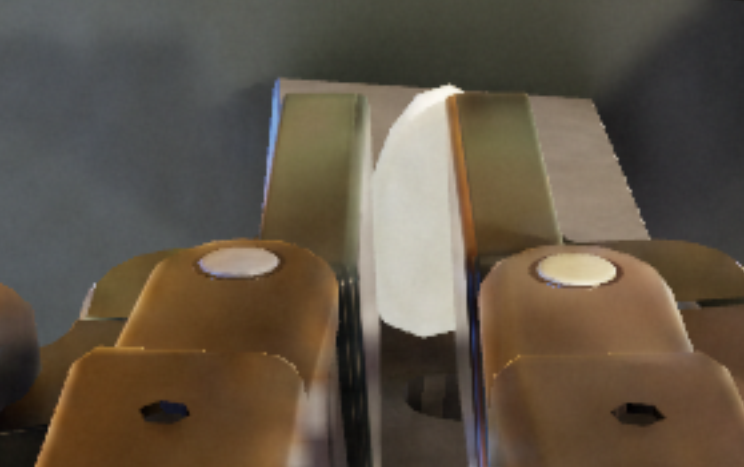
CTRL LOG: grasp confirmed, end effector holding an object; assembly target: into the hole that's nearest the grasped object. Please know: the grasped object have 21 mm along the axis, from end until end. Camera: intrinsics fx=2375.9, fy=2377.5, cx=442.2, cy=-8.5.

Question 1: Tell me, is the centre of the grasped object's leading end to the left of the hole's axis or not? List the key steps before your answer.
Leading end at (422, 335), hole at (507, 399)
Gap along the axis ≈ 2.9 mm
Pushed straight in, it lands at (418, 367)
Its miss has a component of 91.9 px to the left
Scale that way ≈ 12.49 px/mm
Offset = 91.9 / 12.49 = 7.4 mm
Answer: yes

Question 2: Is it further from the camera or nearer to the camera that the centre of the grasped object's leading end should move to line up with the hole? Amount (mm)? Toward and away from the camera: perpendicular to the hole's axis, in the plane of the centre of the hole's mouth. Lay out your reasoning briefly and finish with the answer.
Leading end at (422, 335), hole at (507, 399)
Gap along the axis ≈ 2.9 mm
Pushed straight in, it lands at (418, 367)
Its miss has a component of 20.4 px further from the camera
Scale that way ≈ 5.89 px/mm
Offset = 20.4 / 5.89 = 3.5 mm
Answer: 3.5 mm nearer

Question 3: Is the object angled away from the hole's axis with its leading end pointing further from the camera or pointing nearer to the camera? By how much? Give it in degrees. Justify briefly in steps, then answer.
Leading end at (422, 335)
20 mm back along its center line: (448, 95)
If it were straight, that would be at (449, 105)
The difference has a component of 11.8 px further from the camera
At about 4.61 px/mm, that's 11.8 / 4.61 = 2.6 mm
Its rear end leans asin(2.6 / 20) = 7° that way, so its leading end points nearer to the camera
Answer: 7° nearer

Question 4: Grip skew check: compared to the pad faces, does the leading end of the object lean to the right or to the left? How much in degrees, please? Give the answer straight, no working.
6° left
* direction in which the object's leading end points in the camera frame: [-0.10, 0.98, 0.19]
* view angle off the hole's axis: 62°
